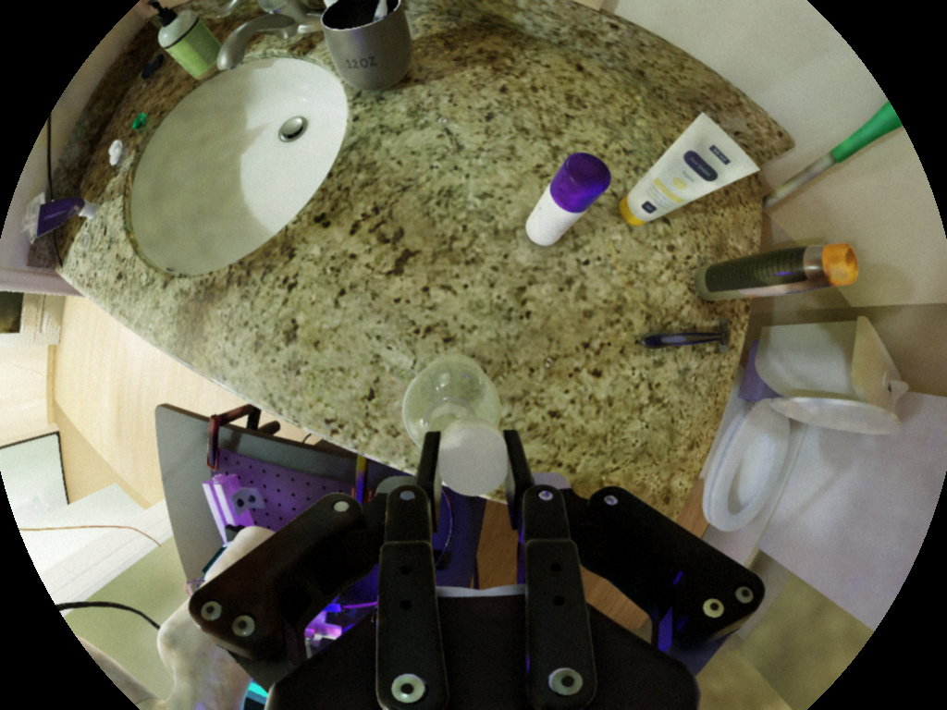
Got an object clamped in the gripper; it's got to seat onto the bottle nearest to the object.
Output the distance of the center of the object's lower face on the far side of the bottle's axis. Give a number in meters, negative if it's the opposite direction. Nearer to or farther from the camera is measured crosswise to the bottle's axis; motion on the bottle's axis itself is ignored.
0.0024

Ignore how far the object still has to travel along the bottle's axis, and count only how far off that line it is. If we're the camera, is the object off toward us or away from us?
away from us

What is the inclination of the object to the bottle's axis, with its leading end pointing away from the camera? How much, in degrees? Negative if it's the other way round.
1.7

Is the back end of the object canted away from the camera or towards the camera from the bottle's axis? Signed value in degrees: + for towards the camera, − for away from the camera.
1.7
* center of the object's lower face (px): (471, 449)
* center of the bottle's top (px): (449, 432)
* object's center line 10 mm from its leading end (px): (472, 456)
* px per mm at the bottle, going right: 2.1
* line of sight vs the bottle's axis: 16.0 degrees
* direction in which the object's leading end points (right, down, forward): [-0.05, -0.02, 1.00]
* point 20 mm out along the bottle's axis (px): (448, 445)
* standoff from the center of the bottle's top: 0.0179 m
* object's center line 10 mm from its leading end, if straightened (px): (472, 457)
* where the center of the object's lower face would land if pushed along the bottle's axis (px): (470, 437)
